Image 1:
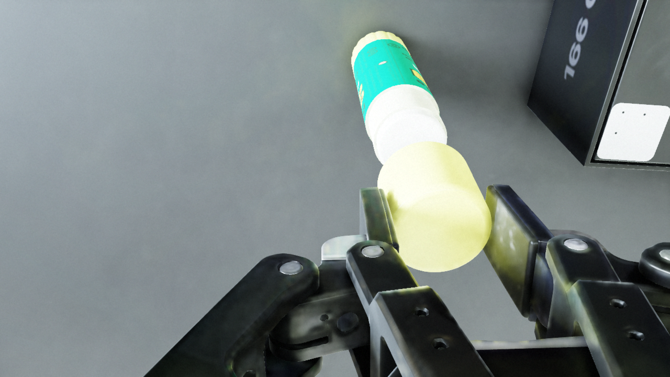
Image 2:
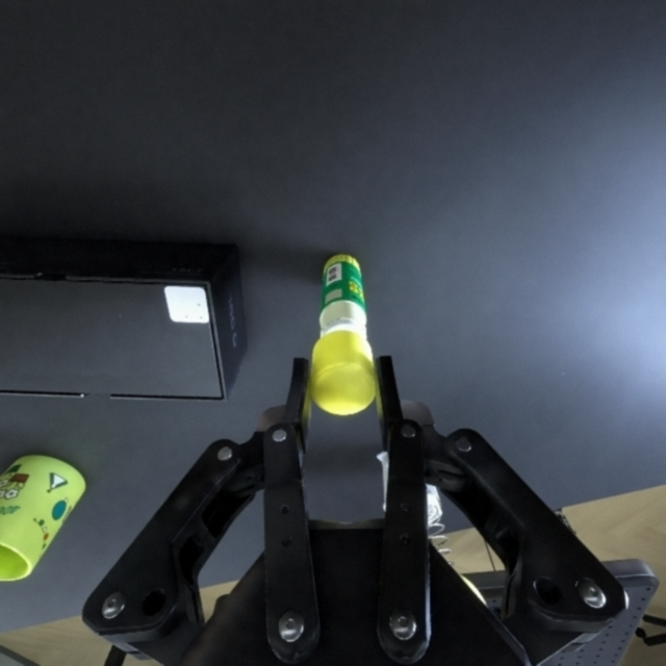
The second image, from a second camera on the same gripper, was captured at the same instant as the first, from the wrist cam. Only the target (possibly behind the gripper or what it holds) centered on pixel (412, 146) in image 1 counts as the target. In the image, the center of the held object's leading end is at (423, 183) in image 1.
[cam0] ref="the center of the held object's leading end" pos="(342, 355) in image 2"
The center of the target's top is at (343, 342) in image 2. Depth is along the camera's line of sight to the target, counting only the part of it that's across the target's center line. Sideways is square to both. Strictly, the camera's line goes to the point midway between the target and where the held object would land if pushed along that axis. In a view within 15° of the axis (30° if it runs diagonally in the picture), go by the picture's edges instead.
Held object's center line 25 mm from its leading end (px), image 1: (437, 224)
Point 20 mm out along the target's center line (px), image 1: (422, 172)
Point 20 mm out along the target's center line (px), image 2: (344, 362)
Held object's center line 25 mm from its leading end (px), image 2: (343, 385)
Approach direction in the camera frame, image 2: [0.01, -0.52, 0.86]
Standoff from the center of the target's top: 19 mm
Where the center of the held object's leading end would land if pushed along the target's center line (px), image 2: (341, 336)
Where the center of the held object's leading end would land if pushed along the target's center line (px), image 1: (414, 157)
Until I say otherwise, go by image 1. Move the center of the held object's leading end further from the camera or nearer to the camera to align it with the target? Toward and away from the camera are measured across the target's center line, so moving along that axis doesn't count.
Nearer
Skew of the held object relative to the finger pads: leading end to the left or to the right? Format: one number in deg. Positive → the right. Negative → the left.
0
